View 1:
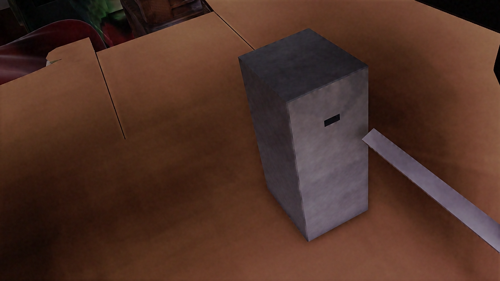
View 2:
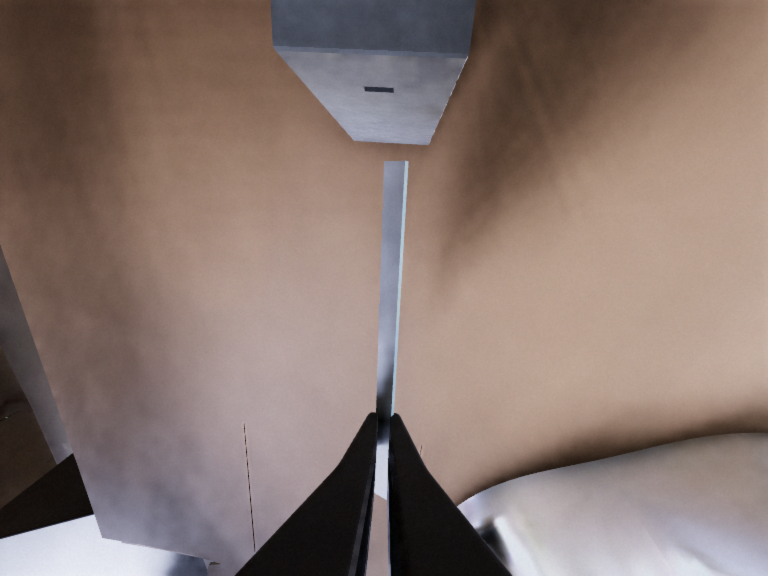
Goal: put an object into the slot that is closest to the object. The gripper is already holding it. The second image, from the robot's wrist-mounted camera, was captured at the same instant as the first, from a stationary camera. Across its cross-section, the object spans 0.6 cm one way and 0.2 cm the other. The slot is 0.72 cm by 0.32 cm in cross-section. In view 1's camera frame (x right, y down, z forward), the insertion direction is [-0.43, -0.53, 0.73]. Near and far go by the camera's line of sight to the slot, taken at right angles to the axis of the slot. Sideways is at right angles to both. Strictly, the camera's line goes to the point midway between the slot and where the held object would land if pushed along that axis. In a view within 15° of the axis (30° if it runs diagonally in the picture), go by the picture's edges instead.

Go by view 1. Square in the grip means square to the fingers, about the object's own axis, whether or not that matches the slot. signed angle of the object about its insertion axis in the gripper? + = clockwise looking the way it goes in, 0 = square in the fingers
-27°
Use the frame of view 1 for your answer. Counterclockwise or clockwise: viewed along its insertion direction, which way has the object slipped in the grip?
It has slipped counterclockwise in the grip.
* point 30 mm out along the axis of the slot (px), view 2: (372, 217)
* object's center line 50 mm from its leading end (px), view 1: (484, 226)
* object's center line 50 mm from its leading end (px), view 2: (388, 335)
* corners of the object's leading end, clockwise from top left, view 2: (384, 161), (405, 160), (408, 161), (387, 162)
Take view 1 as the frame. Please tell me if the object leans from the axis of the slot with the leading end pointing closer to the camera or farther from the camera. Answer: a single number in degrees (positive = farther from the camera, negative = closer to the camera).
-2
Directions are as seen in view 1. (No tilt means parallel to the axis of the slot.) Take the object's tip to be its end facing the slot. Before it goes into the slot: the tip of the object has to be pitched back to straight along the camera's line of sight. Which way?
Away from the lens
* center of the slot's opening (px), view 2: (378, 89)
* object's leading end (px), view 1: (368, 135)
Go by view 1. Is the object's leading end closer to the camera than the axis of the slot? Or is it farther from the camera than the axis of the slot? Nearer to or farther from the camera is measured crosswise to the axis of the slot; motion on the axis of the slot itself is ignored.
farther
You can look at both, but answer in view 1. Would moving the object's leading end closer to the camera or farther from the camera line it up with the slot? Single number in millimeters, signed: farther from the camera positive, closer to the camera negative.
-2.8
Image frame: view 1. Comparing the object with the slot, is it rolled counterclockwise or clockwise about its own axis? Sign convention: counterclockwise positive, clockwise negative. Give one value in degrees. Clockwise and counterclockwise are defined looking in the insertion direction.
25
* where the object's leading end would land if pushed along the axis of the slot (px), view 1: (343, 114)
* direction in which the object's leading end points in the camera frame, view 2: [0.04, -0.95, -0.32]
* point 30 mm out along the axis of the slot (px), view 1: (382, 163)
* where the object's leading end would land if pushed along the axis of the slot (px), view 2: (401, 90)
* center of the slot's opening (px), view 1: (332, 120)
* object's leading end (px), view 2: (396, 161)
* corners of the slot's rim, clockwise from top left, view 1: (324, 120), (339, 113), (339, 119), (324, 127)
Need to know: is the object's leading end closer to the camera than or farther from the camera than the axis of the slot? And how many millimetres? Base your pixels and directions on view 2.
closer, 0.6 mm
